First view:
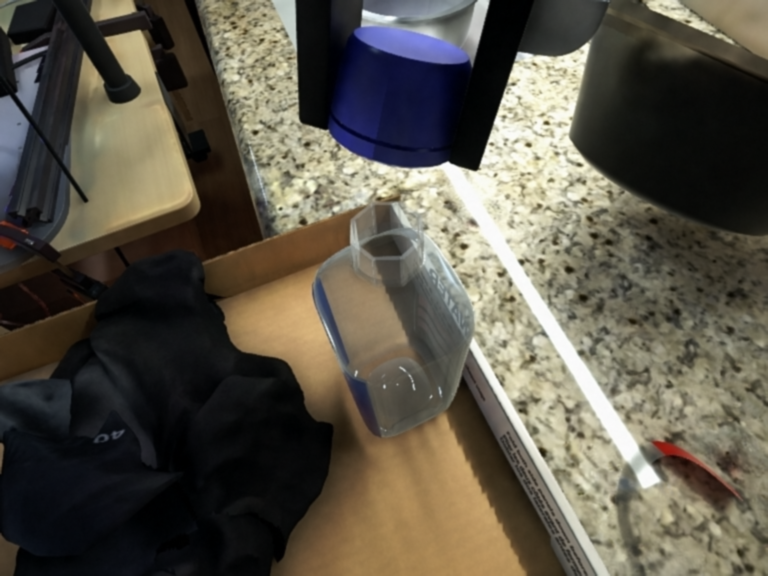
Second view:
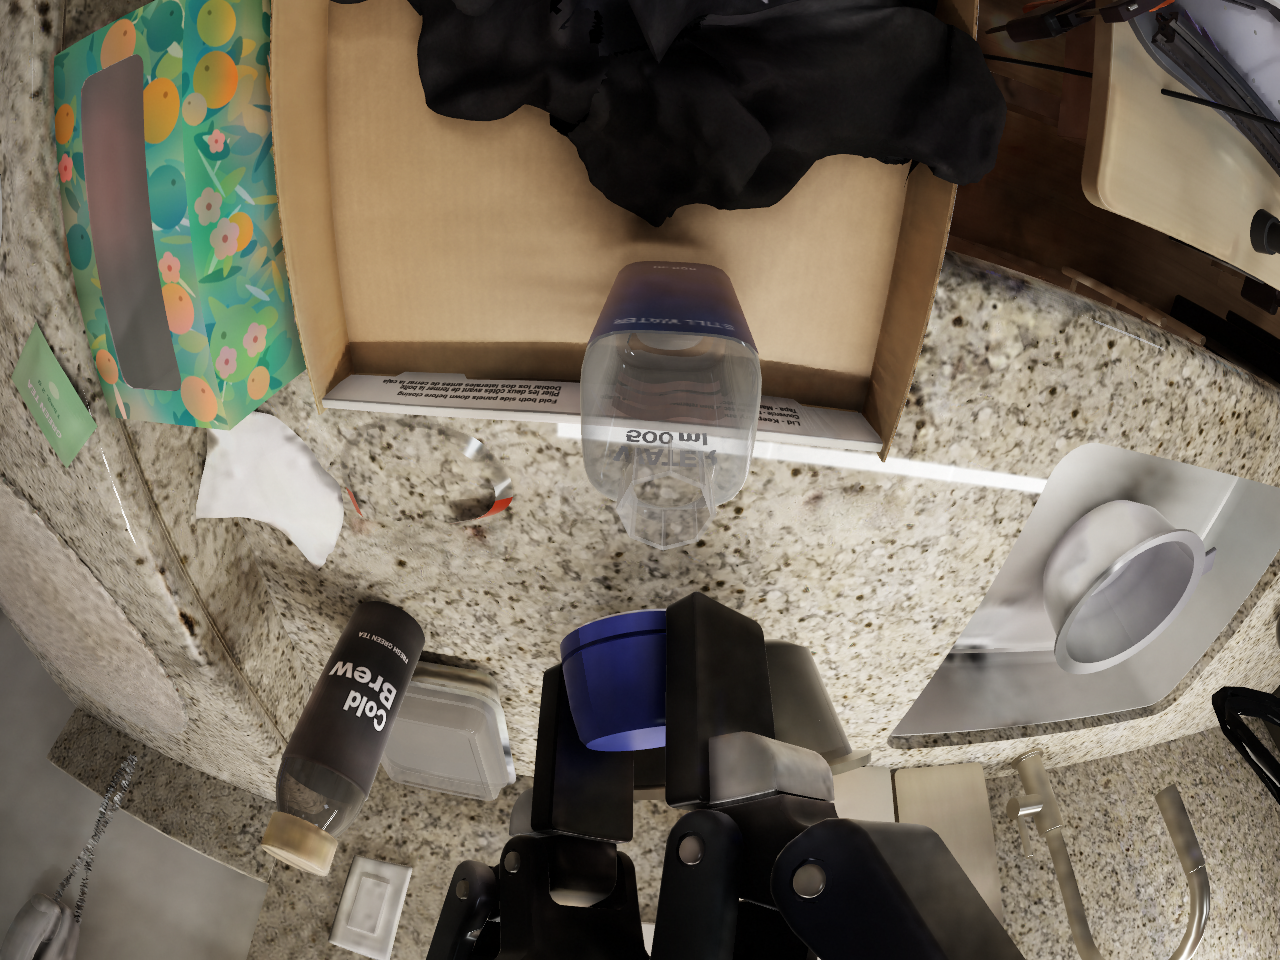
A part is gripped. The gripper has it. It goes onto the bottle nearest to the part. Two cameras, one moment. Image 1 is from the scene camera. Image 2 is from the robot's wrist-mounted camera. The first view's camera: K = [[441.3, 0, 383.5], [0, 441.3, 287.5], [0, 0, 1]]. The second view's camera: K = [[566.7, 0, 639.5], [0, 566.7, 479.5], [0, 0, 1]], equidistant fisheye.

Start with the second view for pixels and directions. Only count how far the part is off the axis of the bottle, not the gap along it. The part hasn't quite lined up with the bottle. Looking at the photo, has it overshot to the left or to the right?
It has overshot to the left.

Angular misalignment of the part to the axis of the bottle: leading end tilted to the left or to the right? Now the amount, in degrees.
left, 11 deg

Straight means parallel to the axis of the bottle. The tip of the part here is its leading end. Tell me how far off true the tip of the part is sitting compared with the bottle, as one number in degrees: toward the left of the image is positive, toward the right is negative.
11°

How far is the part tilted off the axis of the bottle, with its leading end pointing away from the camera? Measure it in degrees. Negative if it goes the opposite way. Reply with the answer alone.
-20

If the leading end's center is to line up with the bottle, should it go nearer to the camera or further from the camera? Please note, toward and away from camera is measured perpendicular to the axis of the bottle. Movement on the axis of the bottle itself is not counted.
nearer

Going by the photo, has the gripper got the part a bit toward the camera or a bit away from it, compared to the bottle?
A bit away from the camera, 0.8 mm.
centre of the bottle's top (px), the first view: [386, 229]
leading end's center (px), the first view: [392, 140]
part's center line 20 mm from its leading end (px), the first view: [411, 51]
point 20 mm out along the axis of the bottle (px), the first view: [384, 187]
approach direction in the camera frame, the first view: [0.05, 0.50, 0.86]
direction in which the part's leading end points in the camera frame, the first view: [-0.19, 0.74, 0.65]
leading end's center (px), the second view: [635, 637]
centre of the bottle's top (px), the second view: [666, 512]
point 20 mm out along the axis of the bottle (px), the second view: [665, 565]
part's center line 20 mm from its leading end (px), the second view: [649, 731]
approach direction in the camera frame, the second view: [0.05, -0.56, 0.83]
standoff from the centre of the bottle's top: 41.5 mm
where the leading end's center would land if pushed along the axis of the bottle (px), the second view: [644, 514]
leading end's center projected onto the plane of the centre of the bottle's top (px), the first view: [396, 240]

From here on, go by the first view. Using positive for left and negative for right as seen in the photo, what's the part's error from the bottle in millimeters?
-2.9 mm

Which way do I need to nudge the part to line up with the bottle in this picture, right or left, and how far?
Left, 2.9 mm

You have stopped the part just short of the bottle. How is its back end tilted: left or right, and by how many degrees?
Right, 14°

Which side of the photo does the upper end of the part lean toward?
The right.
